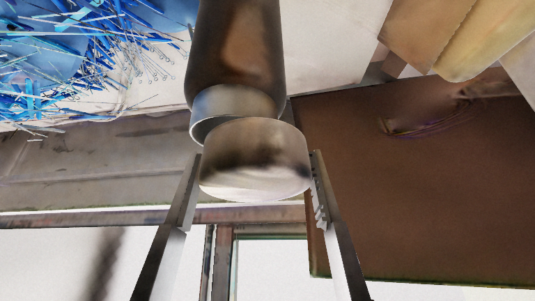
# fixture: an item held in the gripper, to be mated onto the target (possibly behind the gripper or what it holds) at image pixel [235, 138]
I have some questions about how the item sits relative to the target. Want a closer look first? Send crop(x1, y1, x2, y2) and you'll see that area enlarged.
crop(150, 30, 360, 240)
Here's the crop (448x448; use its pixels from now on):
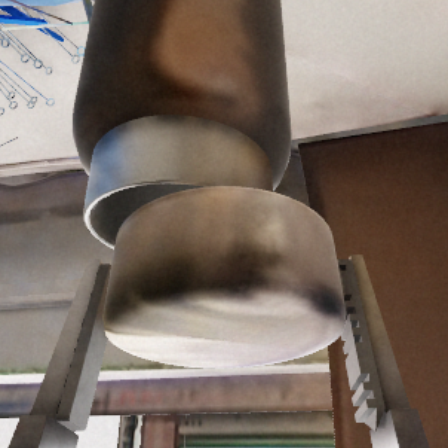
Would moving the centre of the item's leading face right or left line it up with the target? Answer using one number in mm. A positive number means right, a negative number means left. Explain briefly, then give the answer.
Leading end at [226, 257], target at [182, 232]
Gap along the axis ≈ 7.3 mm
Pushed straight on, it lands at [226, 236]
Its miss has a component of 44.1 px right
Scale that way ≈ 3.09 px/mm
Offset = 44.1 / 3.09 = 14.3 mm
So: -14.3
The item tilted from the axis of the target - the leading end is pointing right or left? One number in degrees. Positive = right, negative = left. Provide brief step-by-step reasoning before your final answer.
Leading end at [226, 257]
20 mm back along its center line: [227, 315]
If it were straight, that would be at [226, 318]
The difference has a component of 0.2 px left
At about 3.34 px/mm, that's 0.2 / 3.34 = 0.1 mm
Its back end leans asin(0.1 / 20) = 0° that way
So: 0
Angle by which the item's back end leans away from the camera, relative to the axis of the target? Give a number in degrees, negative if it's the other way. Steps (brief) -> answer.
If it were straight, the item would be seen about 68° from end-on
It's seen about 59° from end-on
Its back end leans 68 - 59 = 9° closer to the camera, so its leading end points farther from the camera
So: -9
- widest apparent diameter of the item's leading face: 217 px
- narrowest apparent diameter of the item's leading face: 114 px
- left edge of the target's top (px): [85, 229]
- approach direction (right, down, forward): [-0.02, -0.93, 0.38]
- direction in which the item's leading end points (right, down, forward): [-0.04, -0.86, 0.51]
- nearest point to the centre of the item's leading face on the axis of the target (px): [181, 253]
